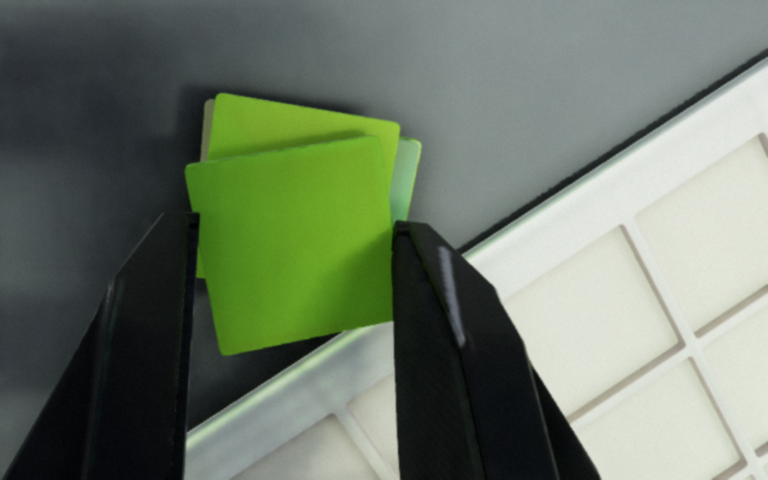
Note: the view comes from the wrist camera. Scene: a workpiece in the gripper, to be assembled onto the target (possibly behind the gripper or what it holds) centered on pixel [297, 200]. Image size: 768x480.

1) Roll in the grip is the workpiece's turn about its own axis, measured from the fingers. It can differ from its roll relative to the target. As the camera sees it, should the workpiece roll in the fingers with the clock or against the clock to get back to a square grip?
with the clock
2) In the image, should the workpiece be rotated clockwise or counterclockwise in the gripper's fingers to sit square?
clockwise
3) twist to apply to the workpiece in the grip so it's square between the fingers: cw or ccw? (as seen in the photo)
cw
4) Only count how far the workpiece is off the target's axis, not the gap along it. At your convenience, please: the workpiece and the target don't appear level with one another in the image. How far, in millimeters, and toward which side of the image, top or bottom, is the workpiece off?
Toward the bottom, 5.3 mm
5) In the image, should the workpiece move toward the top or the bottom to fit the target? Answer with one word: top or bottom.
top
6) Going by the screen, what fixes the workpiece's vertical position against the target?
Bring it higher
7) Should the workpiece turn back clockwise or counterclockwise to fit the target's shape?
clockwise
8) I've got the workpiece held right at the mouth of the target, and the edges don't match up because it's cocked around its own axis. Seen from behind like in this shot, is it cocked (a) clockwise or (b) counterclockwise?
b
